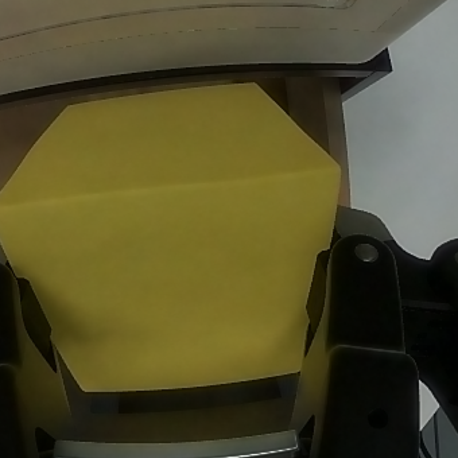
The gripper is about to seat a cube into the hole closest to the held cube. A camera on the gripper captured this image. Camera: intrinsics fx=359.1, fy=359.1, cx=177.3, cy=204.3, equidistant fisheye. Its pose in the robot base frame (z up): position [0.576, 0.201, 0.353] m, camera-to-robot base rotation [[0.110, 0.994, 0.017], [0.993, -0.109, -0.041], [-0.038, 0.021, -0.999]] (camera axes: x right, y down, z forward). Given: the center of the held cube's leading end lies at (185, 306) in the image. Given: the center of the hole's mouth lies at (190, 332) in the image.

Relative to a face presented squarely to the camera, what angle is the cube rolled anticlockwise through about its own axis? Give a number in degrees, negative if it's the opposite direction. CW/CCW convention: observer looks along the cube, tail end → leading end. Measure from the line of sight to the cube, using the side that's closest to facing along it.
-3
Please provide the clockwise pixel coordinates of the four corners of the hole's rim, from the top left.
(112, 285), (260, 269), (304, 392), (88, 414)
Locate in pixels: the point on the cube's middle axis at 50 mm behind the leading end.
(164, 164)
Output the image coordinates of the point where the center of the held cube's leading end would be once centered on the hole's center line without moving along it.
(186, 306)
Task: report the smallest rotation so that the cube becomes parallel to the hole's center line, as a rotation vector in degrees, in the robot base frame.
[0, -7, 0]
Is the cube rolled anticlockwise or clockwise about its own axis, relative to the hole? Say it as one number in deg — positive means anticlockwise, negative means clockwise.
0
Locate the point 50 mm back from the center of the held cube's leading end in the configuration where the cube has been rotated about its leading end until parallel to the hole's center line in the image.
(164, 155)
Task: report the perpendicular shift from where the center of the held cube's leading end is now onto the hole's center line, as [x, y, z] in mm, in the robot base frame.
[0.1, 0.5, 0.2]
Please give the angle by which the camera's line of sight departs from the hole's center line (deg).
45 degrees
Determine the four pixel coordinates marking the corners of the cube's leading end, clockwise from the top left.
(106, 254), (257, 238), (300, 374), (82, 394)
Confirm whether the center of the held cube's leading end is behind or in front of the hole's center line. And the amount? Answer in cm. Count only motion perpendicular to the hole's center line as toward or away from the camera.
Behind, 0.02 cm
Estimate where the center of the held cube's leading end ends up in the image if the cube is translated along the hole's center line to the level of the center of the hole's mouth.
(188, 332)
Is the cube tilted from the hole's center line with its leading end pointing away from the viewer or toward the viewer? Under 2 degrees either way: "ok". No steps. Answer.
Away
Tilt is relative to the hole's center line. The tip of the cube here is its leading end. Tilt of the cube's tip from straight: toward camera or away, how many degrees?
Away, 7°
